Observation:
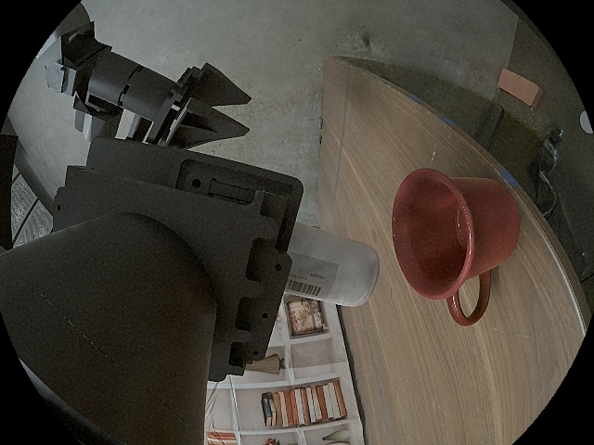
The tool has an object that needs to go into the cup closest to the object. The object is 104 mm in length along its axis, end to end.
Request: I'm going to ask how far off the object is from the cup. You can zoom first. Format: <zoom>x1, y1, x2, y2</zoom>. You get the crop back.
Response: <zoom>270, 100, 550, 380</zoom>
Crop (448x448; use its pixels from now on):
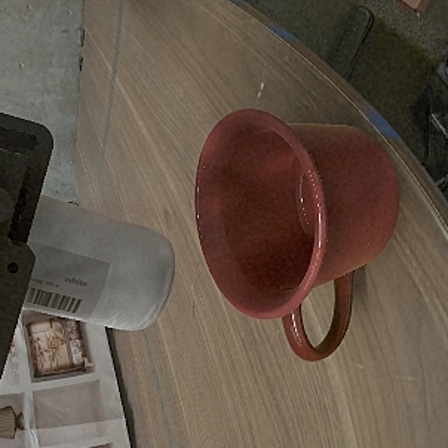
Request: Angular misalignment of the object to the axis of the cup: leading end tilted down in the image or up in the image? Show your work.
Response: Leading end at (157, 284)
50 mm back along its center line: (56, 257)
If it were straight, that would be at (52, 300)
The difference has a component of 42.5 px up in the image
At about 2.2 px/mm, that's 42.5 / 2.2 = 19.3 mm
Its back end leans asin(19.3 / 50) = 23° that way, so its leading end points down in the image
=> Down
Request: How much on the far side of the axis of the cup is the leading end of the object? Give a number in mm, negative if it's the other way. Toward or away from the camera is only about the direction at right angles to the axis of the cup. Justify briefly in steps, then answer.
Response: Leading end at (157, 284), cup at (243, 216)
Gap along the axis ≈ 36.2 mm
Pushed straight in, it lands at (220, 270)
Its miss has a component of 32.1 px farther from the camera
Scale that way ≈ 1.14 px/mm
Offset = 32.1 / 1.14 = 28.2 mm
=> 28.2
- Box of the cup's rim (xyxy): [197, 118, 314, 311]
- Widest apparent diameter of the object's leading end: 87 px
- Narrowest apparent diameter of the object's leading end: 33 px
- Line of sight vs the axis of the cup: 53°
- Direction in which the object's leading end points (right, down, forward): [0.96, 0.28, 0.00]
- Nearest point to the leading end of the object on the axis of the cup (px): (173, 228)
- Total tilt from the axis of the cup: 23°
